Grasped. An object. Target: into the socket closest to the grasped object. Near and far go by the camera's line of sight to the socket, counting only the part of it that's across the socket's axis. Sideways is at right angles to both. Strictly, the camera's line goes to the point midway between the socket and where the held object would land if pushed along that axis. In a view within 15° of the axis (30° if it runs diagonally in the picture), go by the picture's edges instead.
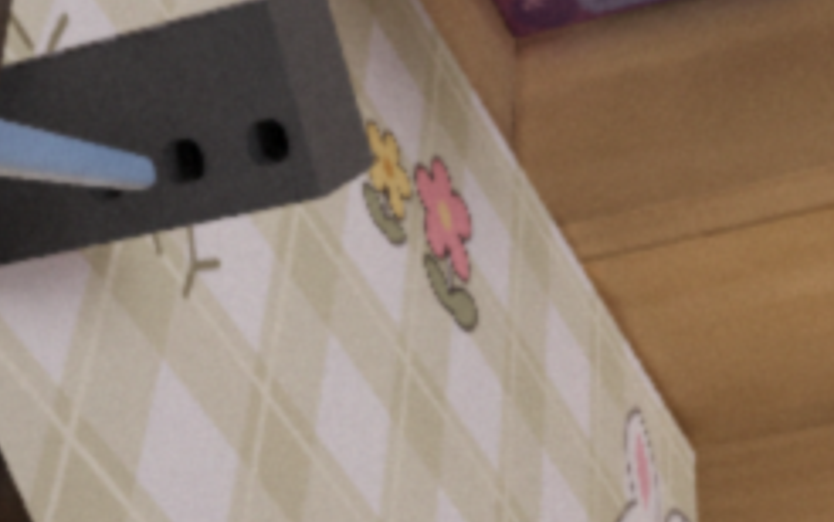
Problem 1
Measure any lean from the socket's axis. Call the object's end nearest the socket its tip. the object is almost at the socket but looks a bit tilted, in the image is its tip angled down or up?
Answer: its tip is angled down.

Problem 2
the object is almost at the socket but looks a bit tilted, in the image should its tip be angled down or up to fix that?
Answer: its tip should be angled up.

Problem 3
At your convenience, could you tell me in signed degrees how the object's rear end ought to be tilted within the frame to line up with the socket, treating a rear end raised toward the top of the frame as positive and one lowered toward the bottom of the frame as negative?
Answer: -9°

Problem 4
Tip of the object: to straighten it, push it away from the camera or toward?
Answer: Toward

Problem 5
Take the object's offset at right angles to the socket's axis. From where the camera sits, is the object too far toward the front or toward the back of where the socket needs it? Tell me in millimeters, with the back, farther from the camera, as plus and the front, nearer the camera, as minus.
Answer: -3.7 mm

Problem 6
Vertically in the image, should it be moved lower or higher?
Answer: Lower

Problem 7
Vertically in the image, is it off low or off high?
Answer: High
